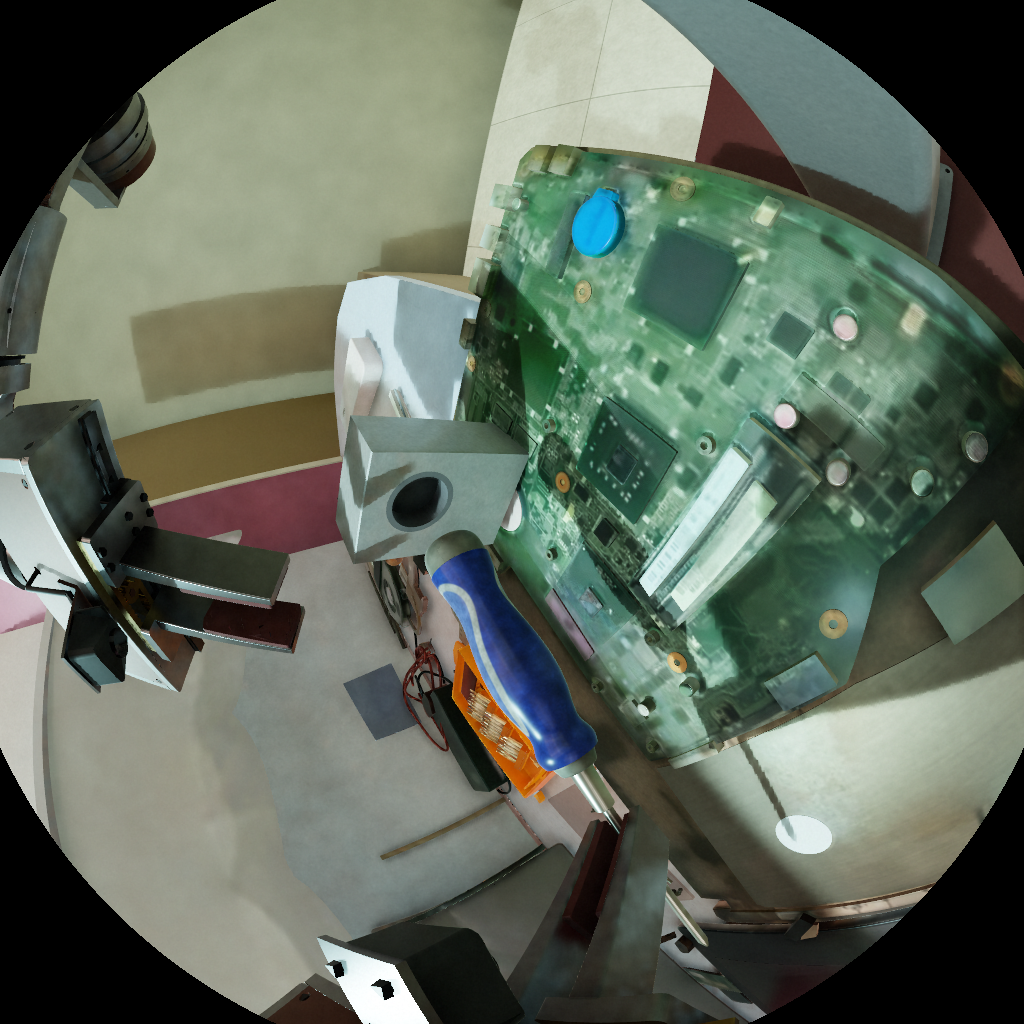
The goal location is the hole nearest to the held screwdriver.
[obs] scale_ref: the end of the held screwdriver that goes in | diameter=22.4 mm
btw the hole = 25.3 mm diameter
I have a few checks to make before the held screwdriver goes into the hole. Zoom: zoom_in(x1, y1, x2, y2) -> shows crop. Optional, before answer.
zoom_in(290, 390, 630, 730)
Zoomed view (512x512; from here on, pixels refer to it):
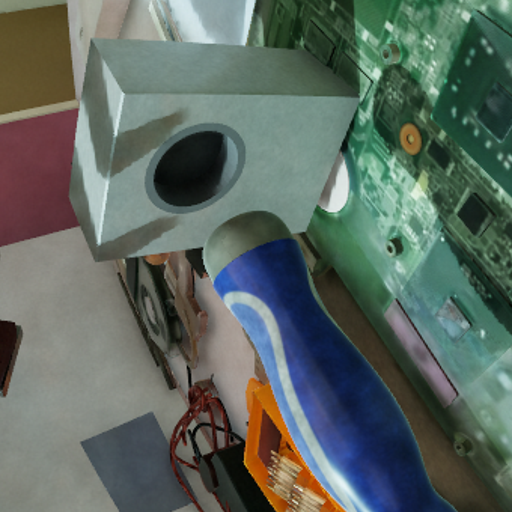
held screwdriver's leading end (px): [234, 225]
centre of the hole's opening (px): [196, 170]
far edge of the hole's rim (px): [214, 196]
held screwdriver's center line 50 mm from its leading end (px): [335, 405]
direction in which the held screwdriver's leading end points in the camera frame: [-0.50, -0.78, 0.39]
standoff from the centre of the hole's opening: 0.0234 m
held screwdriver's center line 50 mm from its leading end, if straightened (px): [348, 381]
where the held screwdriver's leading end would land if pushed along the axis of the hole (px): [196, 170]

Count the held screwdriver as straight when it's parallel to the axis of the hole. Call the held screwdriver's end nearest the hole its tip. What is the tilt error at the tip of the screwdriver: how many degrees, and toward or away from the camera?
14° toward the camera

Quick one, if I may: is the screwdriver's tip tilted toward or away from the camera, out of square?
Toward
